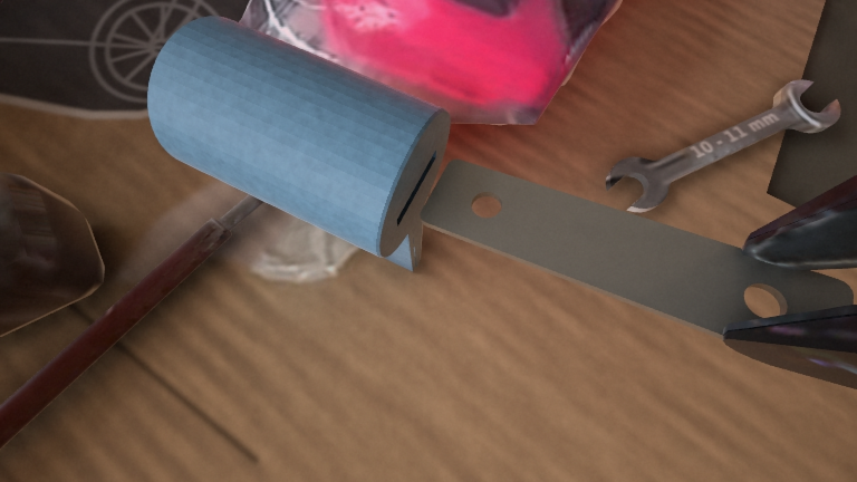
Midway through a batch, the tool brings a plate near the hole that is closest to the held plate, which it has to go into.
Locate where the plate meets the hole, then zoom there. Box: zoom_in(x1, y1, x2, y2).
zoom_in(290, 0, 690, 400)
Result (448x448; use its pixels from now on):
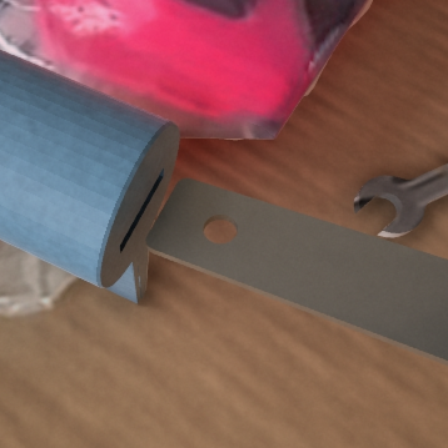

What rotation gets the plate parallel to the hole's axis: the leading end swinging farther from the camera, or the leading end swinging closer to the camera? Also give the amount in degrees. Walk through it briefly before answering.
If it were straight, the plate would be seen about 81° from end-on
It's seen about 71° from end-on
Its back end leans 81 - 71 = 10° closer to the camera, so its leading end points farther from the camera
=> 10 degrees closer

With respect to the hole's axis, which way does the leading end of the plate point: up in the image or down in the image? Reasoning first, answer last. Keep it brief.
Leading end at (162, 211)
30 mm back along its center line: (333, 270)
If it were straight, that would be at (322, 282)
The difference has a component of 14.9 px up in the image
At about 6.18 px/mm, that's 14.9 / 6.18 = 2.4 mm
Its back end leans asin(2.4 / 30) = 5° that way, so its leading end points down in the image
=> down

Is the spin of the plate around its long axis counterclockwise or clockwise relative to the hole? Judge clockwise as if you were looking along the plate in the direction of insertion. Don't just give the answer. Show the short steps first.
Across its leading end, its midline runs from (142, 246) to (181, 178)
Matched to the hole, that would run from (143, 248) to (181, 176)
So it's rolled about 4° clockwise
=> clockwise

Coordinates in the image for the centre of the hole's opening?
(142, 209)

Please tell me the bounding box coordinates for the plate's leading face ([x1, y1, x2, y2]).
[141, 175, 181, 249]

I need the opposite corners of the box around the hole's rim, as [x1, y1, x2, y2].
[119, 166, 164, 253]

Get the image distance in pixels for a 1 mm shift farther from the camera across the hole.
1.1

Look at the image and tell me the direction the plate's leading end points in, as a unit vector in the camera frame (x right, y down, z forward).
[-0.89, -0.35, 0.29]

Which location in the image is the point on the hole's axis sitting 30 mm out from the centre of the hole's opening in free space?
(295, 278)

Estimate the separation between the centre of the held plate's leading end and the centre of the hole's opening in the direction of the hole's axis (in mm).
4.0

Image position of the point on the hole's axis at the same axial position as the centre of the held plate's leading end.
(161, 218)

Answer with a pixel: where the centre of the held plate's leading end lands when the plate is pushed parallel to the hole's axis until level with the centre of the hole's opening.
(142, 202)
